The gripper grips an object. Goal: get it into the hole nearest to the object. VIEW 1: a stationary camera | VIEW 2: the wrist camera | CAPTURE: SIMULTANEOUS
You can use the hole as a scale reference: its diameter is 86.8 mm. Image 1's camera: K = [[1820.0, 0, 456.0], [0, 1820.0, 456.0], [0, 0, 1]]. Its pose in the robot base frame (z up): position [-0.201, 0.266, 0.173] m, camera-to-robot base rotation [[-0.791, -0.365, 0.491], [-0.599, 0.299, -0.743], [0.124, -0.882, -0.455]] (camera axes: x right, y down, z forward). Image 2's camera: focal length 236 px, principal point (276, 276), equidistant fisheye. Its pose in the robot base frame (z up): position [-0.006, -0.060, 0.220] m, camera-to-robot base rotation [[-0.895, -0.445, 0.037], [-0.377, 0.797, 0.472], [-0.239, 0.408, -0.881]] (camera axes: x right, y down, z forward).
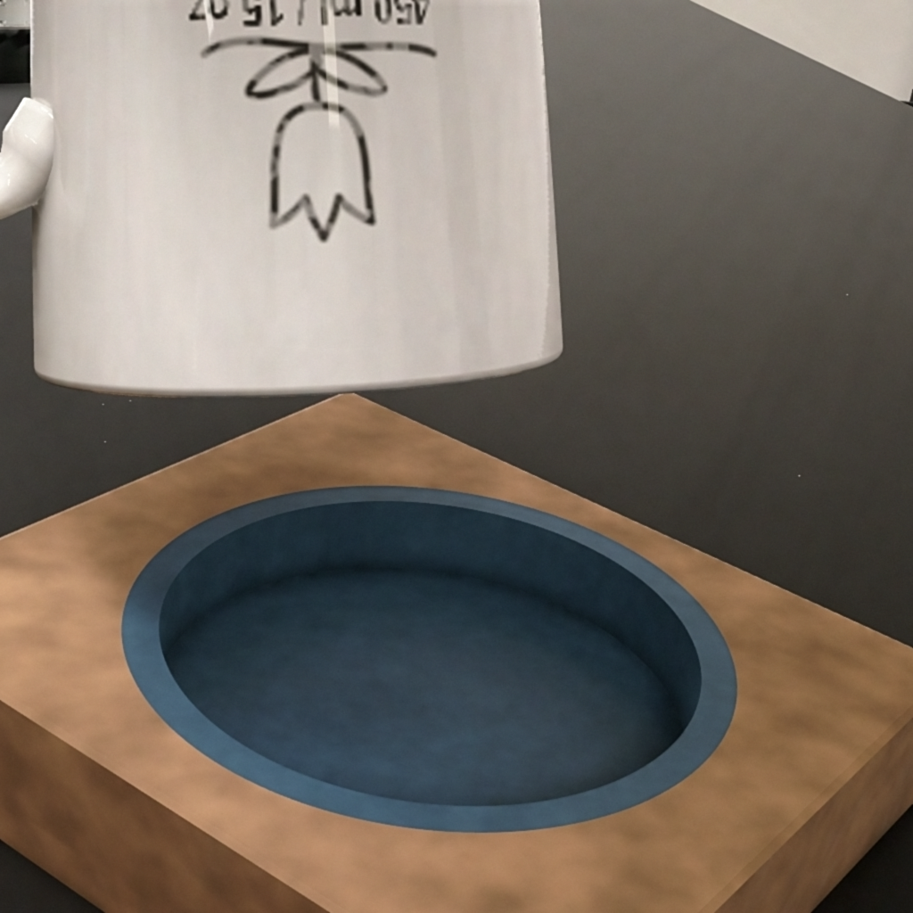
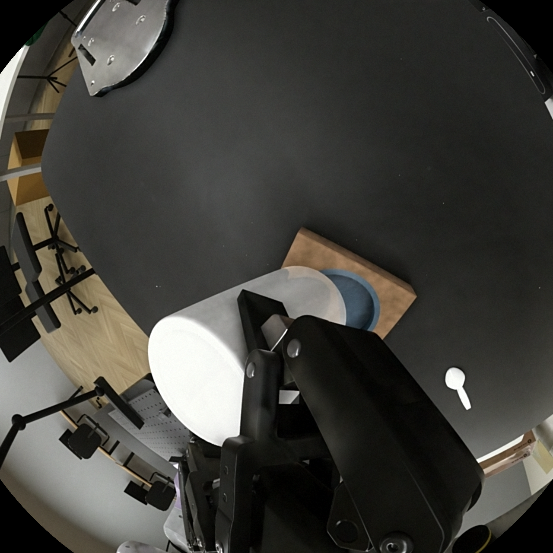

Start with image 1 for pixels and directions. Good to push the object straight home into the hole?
No. Tilt the object's back end 9 degrees to the right and 17 degrees nearer to the camera, pivoting on its leading end. Shift the object 26.0 mm to the right and 23.8 mm nearer to the camera. Then slide it straight in.
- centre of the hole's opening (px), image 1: (433, 634)
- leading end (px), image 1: (302, 363)
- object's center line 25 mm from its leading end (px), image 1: (295, 208)
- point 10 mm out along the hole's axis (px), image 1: (440, 581)
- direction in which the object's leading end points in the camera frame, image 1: [0.03, 0.98, 0.17]
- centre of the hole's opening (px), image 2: (332, 313)
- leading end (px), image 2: (298, 314)
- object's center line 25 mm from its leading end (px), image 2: (287, 322)
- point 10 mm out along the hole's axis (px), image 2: (332, 318)
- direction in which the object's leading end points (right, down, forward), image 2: [0.44, -0.13, 0.89]
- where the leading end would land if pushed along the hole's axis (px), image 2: (303, 295)
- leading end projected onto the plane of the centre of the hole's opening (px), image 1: (285, 541)
